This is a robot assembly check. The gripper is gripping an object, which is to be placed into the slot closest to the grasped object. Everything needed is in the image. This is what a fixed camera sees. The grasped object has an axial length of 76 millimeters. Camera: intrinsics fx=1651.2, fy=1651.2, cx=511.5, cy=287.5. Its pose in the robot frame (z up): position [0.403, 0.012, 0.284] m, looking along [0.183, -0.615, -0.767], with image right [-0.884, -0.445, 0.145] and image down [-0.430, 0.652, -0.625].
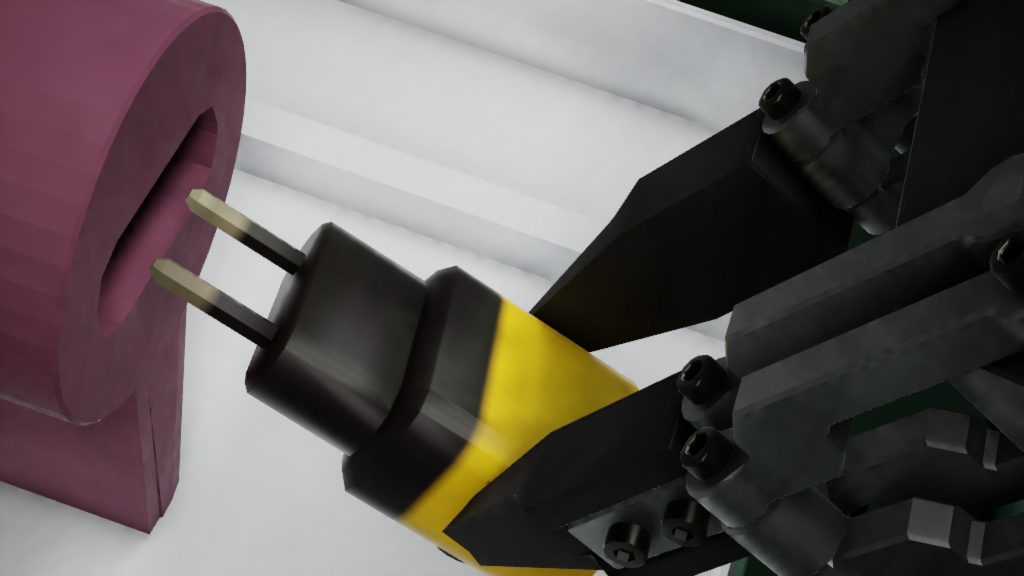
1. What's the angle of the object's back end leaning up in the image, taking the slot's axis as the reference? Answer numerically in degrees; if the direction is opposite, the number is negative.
-14
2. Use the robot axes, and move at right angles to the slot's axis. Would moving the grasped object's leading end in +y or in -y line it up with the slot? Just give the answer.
-y
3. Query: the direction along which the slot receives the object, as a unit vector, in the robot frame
[0.99, 0.16, 0.00]
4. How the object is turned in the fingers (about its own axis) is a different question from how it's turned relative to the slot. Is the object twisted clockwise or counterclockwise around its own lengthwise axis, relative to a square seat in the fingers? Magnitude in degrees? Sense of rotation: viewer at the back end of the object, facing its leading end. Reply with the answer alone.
clockwise, 16°
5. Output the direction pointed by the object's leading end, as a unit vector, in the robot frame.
[0.89, 0.17, 0.42]
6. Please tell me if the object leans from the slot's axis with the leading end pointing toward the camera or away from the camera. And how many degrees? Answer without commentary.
toward, 21°
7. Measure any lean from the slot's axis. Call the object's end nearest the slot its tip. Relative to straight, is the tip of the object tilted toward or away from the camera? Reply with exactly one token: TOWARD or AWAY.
TOWARD
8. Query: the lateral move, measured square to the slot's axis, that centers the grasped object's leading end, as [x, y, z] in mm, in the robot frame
[0.3, -2.0, -1.5]
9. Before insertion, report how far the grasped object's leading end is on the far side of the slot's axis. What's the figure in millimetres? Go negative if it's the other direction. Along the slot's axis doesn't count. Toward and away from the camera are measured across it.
-2.4
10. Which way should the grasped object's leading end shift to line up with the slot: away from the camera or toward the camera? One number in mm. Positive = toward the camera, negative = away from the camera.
-2.4
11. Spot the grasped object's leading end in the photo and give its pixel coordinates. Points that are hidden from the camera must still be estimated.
(171, 228)
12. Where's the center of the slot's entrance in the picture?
(160, 219)
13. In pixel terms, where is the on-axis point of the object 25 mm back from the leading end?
(320, 322)
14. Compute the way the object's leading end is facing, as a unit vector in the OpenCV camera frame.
[-0.81, -0.53, -0.26]
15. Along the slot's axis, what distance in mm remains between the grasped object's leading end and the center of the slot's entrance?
2.6 mm
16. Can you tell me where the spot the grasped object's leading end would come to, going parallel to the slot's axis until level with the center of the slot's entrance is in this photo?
(154, 222)
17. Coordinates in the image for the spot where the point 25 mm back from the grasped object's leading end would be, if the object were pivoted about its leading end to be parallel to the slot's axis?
(338, 285)
